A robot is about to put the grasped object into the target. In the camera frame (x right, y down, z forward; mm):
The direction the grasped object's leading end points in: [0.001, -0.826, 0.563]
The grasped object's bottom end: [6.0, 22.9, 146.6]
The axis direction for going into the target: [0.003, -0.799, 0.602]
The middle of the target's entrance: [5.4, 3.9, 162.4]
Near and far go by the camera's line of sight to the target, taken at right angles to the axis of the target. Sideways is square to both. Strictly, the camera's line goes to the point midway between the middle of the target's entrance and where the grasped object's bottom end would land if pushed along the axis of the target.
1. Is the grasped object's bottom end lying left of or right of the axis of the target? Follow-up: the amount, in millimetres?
right, 0.7 mm

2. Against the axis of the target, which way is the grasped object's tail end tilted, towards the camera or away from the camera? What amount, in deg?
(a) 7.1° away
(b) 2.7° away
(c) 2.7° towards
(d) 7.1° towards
b

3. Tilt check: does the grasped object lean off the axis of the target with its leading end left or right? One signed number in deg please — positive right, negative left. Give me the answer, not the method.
0.0

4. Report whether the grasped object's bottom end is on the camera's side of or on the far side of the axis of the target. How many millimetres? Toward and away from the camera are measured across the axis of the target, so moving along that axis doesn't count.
camera's side, 1.1 mm
